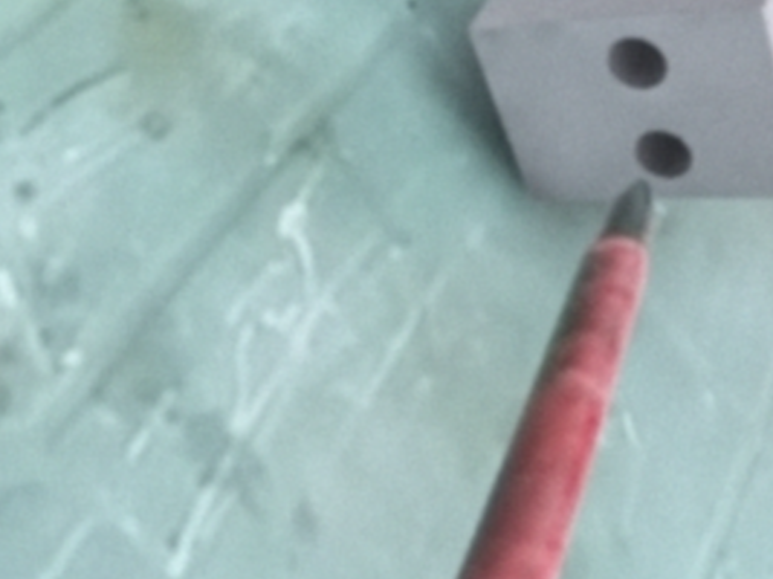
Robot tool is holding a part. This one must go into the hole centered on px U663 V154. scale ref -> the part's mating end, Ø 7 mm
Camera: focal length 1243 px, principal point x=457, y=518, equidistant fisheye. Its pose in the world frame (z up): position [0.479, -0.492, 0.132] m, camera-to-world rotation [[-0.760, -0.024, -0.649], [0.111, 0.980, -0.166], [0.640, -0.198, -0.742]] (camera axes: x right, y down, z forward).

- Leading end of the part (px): x=640, y=188
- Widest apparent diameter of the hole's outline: 60 px
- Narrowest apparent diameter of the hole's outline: 45 px
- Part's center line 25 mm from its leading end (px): x=609, y=276
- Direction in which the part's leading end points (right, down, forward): [0.27, -0.65, 0.72]
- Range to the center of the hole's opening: 19.4 cm

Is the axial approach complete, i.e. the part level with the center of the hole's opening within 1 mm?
No
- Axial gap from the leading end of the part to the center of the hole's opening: 0.0186 m
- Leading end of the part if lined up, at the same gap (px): x=630, y=230
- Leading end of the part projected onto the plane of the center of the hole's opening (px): x=672, y=114

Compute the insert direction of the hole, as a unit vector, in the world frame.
[-0.59, -0.81, 0.00]

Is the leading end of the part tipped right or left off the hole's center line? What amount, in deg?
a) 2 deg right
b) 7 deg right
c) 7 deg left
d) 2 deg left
d

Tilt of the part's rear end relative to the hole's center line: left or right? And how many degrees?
2 deg right

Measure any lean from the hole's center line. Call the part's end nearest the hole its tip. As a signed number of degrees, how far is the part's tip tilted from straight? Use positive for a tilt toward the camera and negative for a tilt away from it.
-14°

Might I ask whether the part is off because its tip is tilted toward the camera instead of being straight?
No

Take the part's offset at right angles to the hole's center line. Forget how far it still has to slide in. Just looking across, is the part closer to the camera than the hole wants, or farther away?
closer

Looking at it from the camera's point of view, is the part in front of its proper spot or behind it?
front

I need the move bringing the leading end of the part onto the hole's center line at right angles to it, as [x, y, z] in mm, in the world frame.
[-4.2, 3.1, -6.3]

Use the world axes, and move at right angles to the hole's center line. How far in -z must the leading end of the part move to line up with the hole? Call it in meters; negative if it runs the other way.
0.0063
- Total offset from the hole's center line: 0.0082 m
